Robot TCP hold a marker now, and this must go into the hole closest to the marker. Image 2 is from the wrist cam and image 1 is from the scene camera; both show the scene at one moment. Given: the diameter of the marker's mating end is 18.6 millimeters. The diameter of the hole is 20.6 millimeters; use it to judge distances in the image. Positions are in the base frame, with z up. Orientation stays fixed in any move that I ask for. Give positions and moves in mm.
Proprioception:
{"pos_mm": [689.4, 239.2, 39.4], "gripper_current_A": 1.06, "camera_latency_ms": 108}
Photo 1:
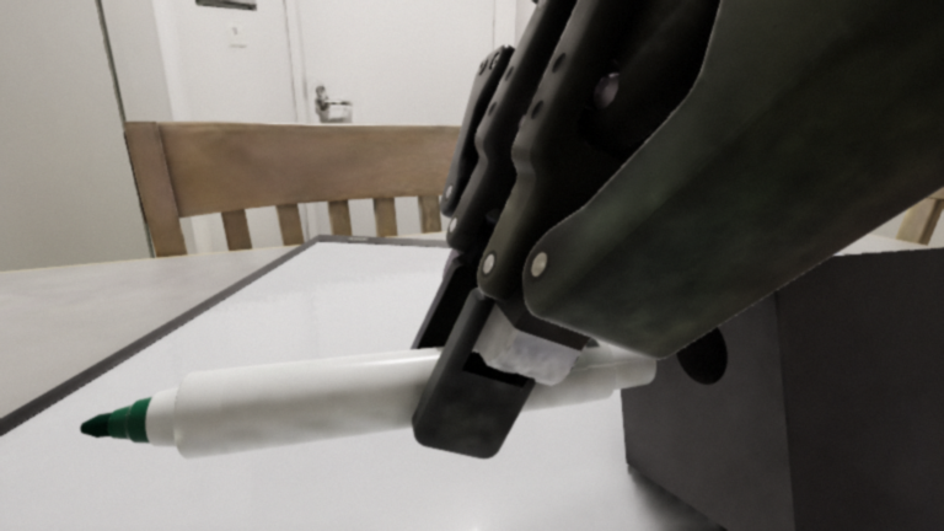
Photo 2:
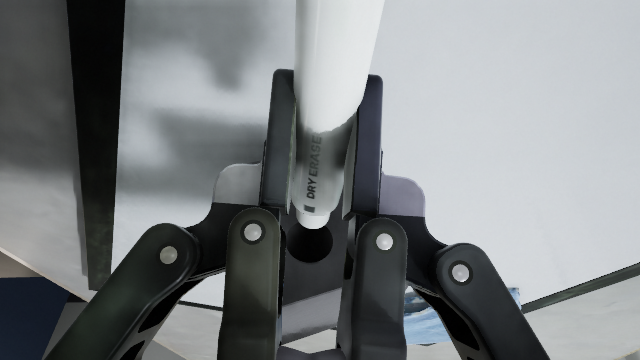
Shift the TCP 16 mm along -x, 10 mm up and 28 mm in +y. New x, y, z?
[673.4, 267.2, 49.4]
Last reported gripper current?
1.06 A
